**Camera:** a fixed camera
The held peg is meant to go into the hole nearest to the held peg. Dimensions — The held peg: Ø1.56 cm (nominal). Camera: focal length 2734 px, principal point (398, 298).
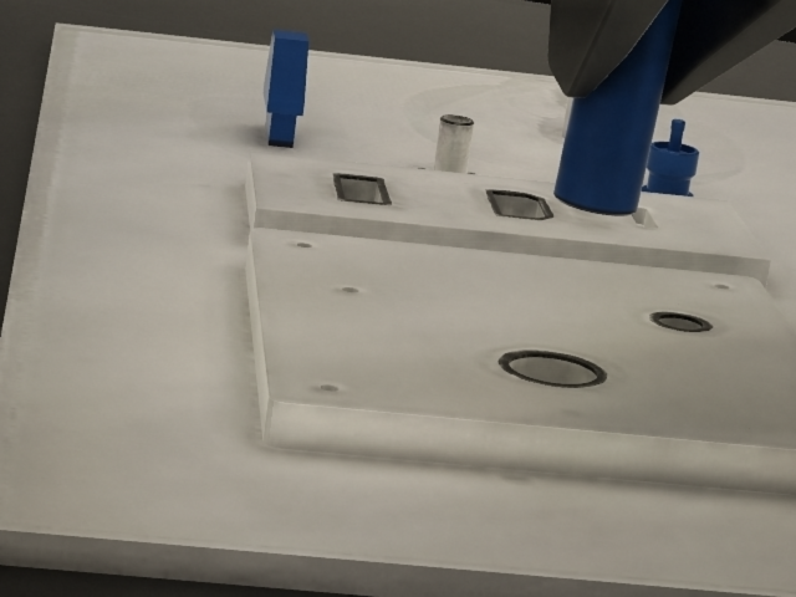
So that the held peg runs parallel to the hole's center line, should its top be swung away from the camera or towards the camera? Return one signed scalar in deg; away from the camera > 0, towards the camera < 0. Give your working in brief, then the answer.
If it were straight, the held peg would be seen about 76° from end-on
It's seen about 77° from end-on
Its top leans 77 - 76 = 1° away from the camera, so its lower end points towards the camera
Final answer: -1

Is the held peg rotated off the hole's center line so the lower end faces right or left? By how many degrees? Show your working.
Lower end at (594, 204)
20 mm back along its center line: (617, 98)
If it were straight, that would be at (611, 98)
The difference has a component of 5.9 px right
At about 5.54 px/mm, that's 5.9 / 5.54 = 1.1 mm
Its top leans asin(1.1 / 20) = 3° that way, so its lower end points left
Final answer: 3 degrees left

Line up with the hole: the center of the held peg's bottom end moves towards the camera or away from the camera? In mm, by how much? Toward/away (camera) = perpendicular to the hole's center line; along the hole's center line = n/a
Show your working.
Lower end at (594, 204), hole at (553, 368)
Gap along the axis ≈ 34.2 mm
Pushed straight in, it lands at (567, 379)
Its miss has a component of 8.7 px towards the camera
Scale that way ≈ 1.65 px/mm
Offset = 8.7 / 1.65 = 5.3 mm
Final answer: 5.3 mm away

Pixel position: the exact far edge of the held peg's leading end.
(596, 194)

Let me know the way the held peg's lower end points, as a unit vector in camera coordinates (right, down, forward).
[-0.18, 0.95, 0.27]

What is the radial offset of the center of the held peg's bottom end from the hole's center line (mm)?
6.1
